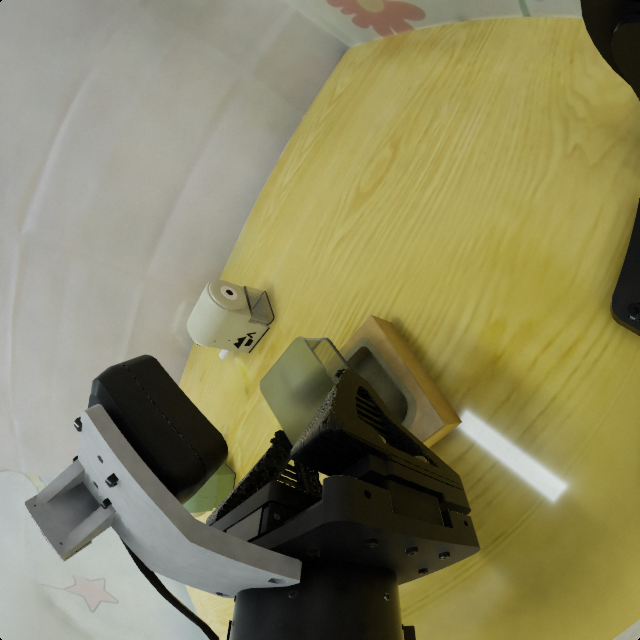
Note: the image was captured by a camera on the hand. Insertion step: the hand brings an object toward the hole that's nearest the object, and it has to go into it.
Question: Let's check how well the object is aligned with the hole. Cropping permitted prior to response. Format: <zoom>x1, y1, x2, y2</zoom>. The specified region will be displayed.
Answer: <zoom>250, 260, 470, 480</zoom>
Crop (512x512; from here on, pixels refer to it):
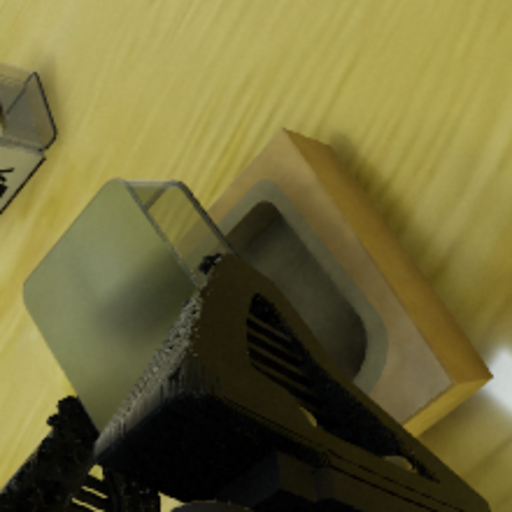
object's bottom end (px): (182, 318)
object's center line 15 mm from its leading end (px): (145, 326)
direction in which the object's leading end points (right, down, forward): [0.61, 0.06, 0.79]
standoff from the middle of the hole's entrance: 27.5 mm
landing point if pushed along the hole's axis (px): (249, 321)
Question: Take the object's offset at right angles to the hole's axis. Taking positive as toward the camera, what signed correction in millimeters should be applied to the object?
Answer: +3.7 mm
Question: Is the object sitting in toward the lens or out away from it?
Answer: out
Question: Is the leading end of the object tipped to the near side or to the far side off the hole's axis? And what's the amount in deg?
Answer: 9° to the far side
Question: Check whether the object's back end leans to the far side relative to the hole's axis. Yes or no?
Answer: no
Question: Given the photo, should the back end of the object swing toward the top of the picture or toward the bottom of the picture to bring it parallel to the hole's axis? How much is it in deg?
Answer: 10° up
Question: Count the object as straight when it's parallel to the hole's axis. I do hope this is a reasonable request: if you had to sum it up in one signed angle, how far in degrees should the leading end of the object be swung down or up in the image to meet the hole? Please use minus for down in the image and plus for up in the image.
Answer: -10°
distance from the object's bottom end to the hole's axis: 4.1 mm
